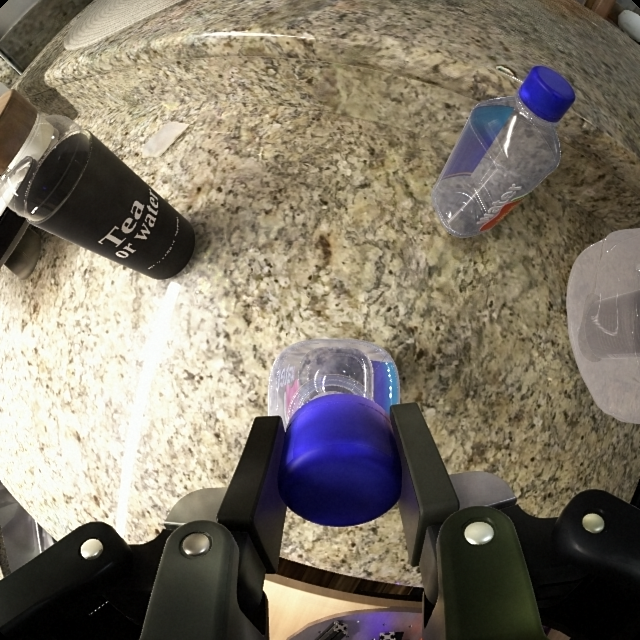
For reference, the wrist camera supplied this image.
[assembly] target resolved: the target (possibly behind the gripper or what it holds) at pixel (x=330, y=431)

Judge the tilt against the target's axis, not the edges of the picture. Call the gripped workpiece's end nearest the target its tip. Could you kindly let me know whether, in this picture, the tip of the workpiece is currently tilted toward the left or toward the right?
The tip is tilted toward the left.
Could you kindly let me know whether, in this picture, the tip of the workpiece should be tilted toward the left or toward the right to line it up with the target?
The tip should be tilted toward the right.
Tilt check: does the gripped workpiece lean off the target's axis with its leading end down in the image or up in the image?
Up
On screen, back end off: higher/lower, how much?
Lower, 23.0°
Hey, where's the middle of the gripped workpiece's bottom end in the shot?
[340, 439]
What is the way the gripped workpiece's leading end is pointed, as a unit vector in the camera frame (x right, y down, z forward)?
[0.03, -0.28, 0.96]
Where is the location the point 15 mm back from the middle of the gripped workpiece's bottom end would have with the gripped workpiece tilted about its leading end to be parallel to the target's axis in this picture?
[339, 455]
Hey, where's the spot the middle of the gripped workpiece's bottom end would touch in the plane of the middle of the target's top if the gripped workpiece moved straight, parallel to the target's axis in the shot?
[340, 432]
